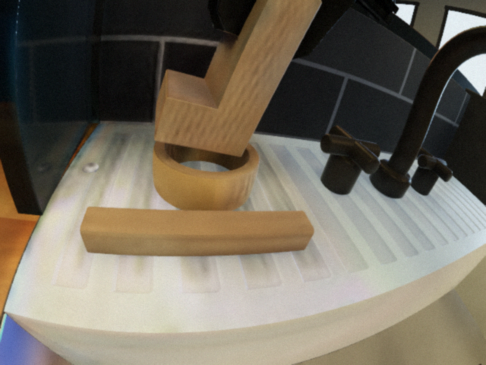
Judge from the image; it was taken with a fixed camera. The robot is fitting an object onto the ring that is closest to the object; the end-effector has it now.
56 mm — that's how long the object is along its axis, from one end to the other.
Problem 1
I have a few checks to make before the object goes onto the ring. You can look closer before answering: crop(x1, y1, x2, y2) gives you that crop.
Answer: crop(110, 0, 320, 210)
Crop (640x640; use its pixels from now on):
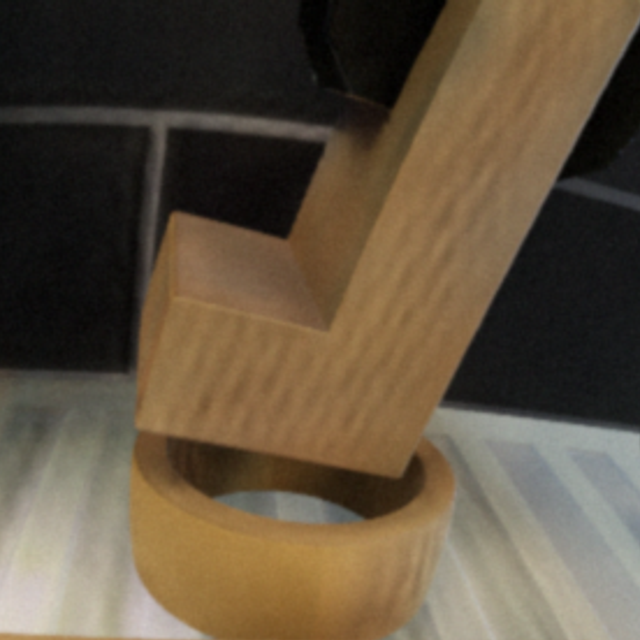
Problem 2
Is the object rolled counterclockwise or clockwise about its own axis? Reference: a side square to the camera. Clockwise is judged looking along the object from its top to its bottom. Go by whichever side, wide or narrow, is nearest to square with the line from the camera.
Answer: counterclockwise
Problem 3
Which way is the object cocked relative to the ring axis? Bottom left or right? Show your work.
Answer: Bottom at (258, 390)
30 mm back along its center line: (354, 151)
If it were straight, that would be at (298, 135)
The difference has a component of 58.3 px right
At about 9.63 px/mm, that's 58.3 / 9.63 = 6.1 mm
Its top leans asin(6.1 / 30) = 12° that way, so its bottom points left
Final answer: left
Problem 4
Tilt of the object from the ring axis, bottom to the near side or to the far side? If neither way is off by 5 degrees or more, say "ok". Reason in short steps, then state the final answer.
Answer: If it were straight, the object would be seen about 67° from end-on
It's seen about 64° from end-on
Its top leans 67 - 64 = 3° to the near side, so its bottom points to the far side
Final answer: ok
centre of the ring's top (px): (297, 453)
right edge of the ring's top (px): (456, 475)
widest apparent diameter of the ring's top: 327 px
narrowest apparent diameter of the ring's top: 155 px
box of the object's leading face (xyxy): [133, 315, 401, 482]
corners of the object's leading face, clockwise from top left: (140, 315), (347, 363), (401, 482), (133, 432)
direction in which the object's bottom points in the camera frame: [-0.40, 0.73, 0.55]
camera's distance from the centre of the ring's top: 9.0 cm
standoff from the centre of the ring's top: 7.2 mm
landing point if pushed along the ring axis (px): (252, 444)
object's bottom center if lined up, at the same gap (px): (305, 400)
